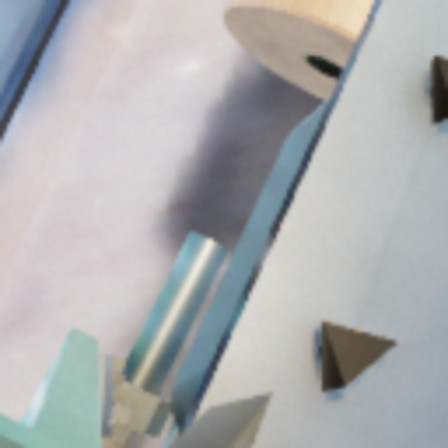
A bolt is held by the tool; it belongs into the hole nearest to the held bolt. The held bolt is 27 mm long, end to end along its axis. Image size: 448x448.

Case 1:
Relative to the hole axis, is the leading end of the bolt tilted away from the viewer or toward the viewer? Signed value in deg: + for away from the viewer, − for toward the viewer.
0.1
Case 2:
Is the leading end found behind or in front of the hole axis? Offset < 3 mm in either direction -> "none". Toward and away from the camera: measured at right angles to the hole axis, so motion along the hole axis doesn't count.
Behind
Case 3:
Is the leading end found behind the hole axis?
Yes
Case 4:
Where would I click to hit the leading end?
(209, 241)
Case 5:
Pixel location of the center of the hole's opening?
(327, 68)
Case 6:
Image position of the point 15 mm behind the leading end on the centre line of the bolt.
(160, 340)
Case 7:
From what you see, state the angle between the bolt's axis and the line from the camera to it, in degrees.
83.6
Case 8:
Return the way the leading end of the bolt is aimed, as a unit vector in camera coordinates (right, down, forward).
[0.44, -0.90, 0.09]
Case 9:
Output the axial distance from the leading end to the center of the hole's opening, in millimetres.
27.5
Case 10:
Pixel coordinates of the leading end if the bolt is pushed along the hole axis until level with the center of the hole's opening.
(296, 64)
